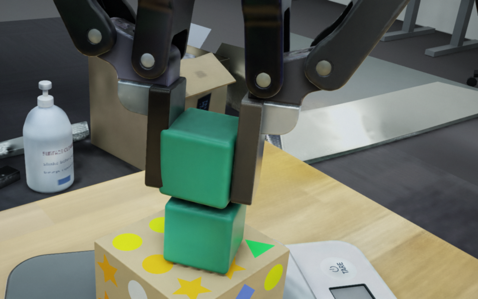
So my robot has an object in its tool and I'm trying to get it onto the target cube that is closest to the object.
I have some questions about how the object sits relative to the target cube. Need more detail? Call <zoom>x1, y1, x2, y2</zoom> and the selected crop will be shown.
<zoom>120, 90, 290, 260</zoom>
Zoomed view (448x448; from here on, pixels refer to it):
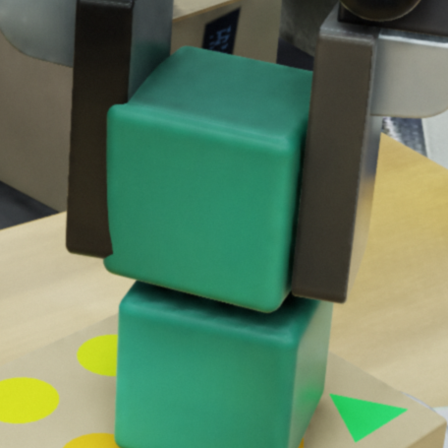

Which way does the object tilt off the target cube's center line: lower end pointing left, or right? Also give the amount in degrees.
0 degrees

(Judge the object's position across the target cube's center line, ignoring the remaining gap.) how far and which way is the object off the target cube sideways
1.9 mm left

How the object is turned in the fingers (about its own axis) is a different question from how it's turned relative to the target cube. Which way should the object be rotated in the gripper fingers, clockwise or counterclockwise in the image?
Counterclockwise

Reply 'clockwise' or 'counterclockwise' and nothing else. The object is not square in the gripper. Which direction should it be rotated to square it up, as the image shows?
counterclockwise

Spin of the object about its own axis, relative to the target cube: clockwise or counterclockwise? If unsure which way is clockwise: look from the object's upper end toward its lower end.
Clockwise

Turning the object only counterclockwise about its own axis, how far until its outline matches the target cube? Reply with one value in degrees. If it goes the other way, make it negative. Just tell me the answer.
4

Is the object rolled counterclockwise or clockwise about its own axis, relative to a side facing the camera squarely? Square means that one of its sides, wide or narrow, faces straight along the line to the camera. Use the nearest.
Clockwise

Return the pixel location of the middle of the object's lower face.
(220, 255)

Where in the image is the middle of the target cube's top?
(232, 274)

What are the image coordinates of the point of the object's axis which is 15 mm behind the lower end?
(226, 159)

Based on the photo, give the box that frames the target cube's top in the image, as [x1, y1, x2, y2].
[116, 217, 340, 339]

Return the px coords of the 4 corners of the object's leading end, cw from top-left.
(173, 198), (333, 236), (275, 320), (98, 276)

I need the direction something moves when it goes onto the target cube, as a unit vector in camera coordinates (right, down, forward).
[-0.09, 0.90, 0.44]

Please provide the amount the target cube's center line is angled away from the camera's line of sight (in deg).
59

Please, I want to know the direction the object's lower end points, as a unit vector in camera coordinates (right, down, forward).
[-0.09, 0.90, 0.43]

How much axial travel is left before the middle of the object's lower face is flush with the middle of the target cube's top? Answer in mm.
2.9 mm

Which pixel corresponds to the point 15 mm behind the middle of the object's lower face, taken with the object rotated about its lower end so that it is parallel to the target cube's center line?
(226, 160)

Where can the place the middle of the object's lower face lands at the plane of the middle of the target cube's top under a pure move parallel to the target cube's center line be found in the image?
(219, 273)
